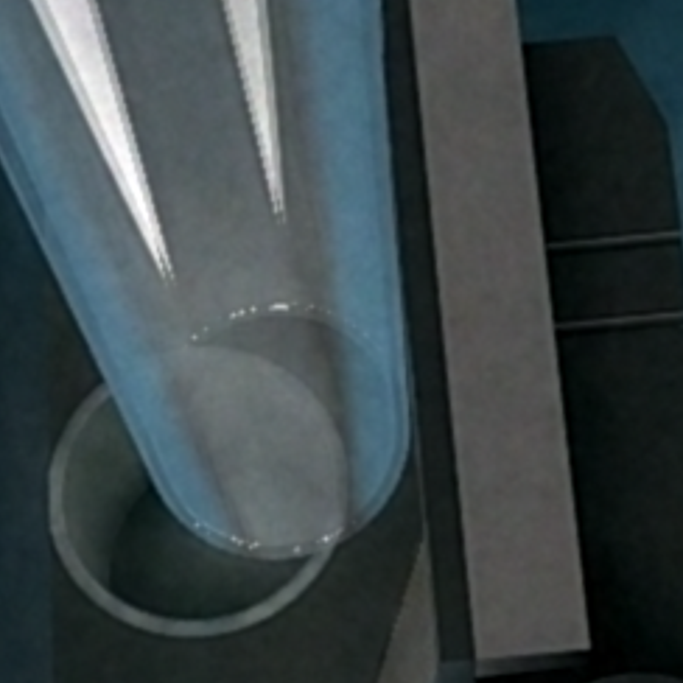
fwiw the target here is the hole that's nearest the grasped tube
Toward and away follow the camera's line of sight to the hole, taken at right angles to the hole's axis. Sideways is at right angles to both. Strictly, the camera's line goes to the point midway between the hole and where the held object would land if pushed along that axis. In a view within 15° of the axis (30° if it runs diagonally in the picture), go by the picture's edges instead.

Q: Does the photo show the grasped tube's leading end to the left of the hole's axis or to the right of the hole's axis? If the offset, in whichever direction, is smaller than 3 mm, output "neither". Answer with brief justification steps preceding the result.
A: Leading end at x=277, y=430, hole at x=197, y=488
Gap along the axis ≈ 8.8 mm
Pushed straight in, it lands at x=287, y=465
Its miss has a component of 92.6 px to the right
Scale that way ≈ 12.94 px/mm
Offset = 92.6 / 12.94 = 7.2 mm
=> Right

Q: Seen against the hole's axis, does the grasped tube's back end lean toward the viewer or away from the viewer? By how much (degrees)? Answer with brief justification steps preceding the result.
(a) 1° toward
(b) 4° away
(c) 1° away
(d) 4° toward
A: If it were straight, the grasped tube would be seen about 19° from end-on
It's seen about 15° from end-on
Its back end leans 19 - 15 = 4° toward the viewer, so its leading end points away from the viewer
=> d

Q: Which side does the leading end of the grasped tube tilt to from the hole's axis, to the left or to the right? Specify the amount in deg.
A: 0°

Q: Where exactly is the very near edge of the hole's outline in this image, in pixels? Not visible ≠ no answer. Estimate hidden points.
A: x=240, y=612

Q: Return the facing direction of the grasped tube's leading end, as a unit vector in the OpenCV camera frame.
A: [0.01, 0.30, 0.95]

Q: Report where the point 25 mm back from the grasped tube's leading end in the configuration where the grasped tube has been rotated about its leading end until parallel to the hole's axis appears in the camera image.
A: x=241, y=309
